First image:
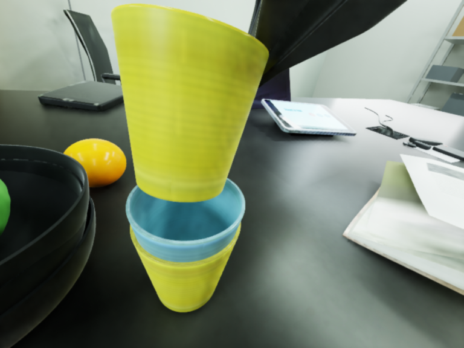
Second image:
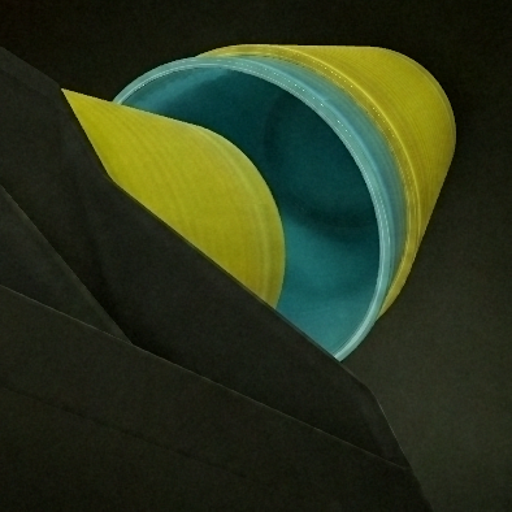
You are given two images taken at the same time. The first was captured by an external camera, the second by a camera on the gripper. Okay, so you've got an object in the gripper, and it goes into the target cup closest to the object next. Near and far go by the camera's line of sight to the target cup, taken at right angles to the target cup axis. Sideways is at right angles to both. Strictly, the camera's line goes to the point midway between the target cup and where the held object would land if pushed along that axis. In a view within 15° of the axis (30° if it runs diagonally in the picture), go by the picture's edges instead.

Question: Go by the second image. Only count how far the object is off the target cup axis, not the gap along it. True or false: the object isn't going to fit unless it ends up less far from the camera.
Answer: True

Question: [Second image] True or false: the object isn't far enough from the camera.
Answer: False

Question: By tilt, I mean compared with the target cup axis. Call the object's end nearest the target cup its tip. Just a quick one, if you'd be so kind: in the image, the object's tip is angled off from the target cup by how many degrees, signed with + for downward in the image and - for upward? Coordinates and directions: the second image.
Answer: +12°
